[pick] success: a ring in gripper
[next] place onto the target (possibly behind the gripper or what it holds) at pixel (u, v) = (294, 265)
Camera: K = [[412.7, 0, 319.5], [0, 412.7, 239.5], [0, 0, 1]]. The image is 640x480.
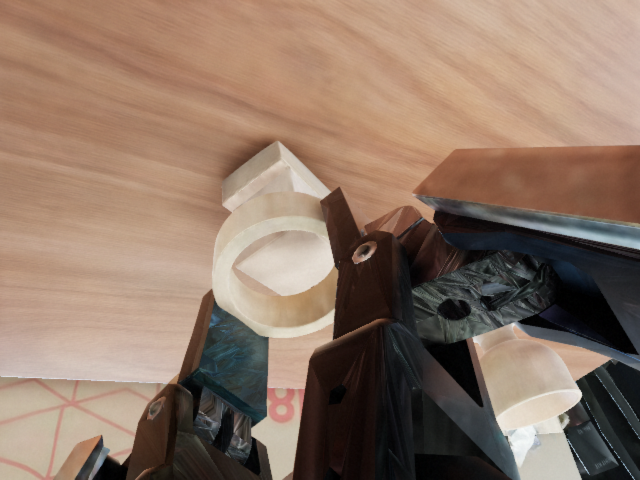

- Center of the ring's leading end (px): (284, 252)
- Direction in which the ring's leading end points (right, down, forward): [-0.17, -0.52, 0.84]
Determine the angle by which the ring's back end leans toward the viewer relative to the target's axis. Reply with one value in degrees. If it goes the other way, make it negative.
13.4
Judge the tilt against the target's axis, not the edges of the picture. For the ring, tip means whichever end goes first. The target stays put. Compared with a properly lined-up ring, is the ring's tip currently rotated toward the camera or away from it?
The tip is rotated 13.4° away from the camera.
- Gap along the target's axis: 0.78 cm
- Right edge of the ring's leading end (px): (350, 239)
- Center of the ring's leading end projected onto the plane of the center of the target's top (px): (281, 234)
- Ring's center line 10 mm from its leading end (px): (288, 271)
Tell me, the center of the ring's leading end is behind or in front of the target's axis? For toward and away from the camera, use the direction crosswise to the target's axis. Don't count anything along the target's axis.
In front
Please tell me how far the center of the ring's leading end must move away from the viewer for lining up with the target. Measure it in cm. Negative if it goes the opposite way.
1.58
